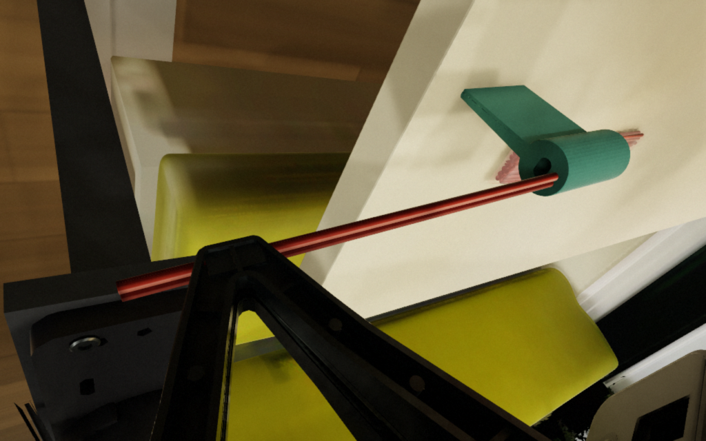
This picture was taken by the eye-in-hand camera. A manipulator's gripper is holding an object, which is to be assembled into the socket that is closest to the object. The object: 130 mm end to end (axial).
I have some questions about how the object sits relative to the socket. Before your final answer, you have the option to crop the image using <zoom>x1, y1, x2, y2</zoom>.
<zoom>490, 100, 620, 230</zoom>
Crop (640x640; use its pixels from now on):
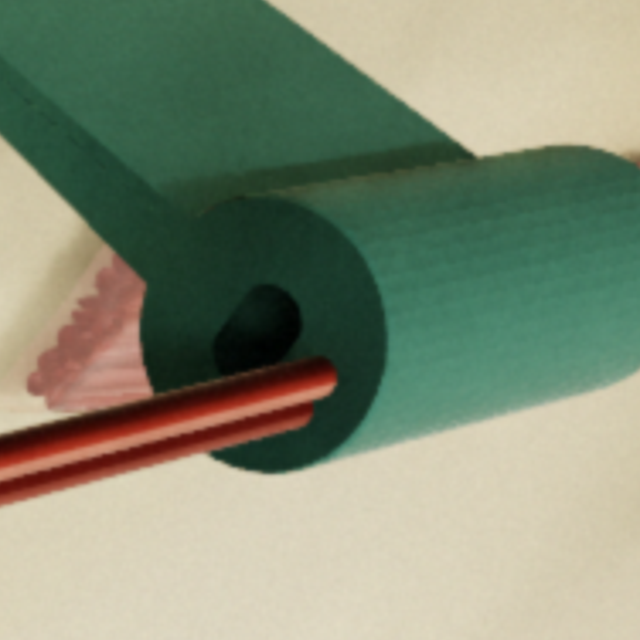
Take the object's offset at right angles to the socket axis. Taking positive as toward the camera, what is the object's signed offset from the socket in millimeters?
+4.1 mm
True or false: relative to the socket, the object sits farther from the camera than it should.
False
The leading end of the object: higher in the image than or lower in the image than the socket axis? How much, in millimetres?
lower, 4.5 mm
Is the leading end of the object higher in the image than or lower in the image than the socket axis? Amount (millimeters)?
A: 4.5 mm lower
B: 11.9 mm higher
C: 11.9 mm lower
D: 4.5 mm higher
A
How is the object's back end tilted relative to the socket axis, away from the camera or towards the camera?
away
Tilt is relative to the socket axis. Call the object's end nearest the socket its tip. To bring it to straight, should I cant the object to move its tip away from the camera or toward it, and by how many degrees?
Tip away from the camera, 3°
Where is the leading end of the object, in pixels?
(306, 391)
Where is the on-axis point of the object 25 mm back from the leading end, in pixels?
(36, 461)
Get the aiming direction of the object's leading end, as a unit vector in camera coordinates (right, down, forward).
[0.88, -0.22, 0.42]
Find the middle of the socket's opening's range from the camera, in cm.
15.9 cm
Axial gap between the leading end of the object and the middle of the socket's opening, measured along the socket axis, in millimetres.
1.8 mm
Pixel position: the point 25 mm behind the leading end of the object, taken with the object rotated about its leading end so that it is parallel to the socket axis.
(52, 452)
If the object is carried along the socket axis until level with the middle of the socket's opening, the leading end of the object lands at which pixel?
(322, 387)
